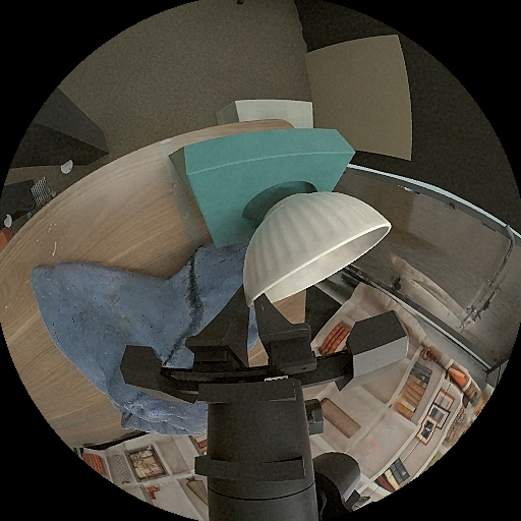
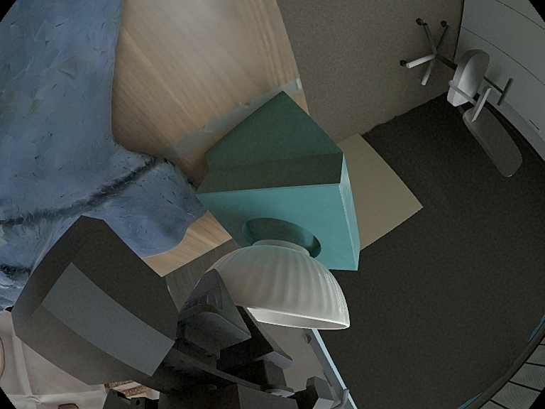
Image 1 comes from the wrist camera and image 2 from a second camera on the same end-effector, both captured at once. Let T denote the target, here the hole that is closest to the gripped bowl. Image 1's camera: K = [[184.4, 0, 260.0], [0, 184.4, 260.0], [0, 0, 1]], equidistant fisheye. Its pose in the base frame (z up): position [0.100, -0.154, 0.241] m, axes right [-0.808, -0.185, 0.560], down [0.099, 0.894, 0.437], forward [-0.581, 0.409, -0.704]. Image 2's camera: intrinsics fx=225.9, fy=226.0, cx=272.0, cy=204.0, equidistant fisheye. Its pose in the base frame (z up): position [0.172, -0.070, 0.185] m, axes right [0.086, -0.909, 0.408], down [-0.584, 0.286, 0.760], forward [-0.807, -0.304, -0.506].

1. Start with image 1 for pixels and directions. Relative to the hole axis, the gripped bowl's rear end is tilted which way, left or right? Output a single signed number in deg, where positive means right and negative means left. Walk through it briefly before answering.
Leading end at (288, 213)
50 mm back along its center line: (314, 257)
If it were straight, that would be at (308, 260)
The difference has a component of 6.9 px right
At about 1.12 px/mm, that's 6.9 / 1.12 = 6.2 mm
Its rear end leans asin(6.2 / 50) = 7° that way, so its leading end points left
Answer: 7
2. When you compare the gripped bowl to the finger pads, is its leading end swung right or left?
Left
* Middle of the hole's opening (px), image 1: (281, 208)
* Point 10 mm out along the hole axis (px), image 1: (284, 216)
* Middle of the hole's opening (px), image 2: (280, 242)
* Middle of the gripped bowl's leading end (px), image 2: (280, 252)
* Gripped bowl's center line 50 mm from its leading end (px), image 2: (271, 302)
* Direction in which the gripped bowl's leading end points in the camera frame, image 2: [0.18, -0.82, 0.54]
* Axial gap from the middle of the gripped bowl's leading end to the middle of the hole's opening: 8.2 mm
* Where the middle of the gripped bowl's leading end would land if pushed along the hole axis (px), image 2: (282, 245)
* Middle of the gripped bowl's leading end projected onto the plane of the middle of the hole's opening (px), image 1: (285, 206)
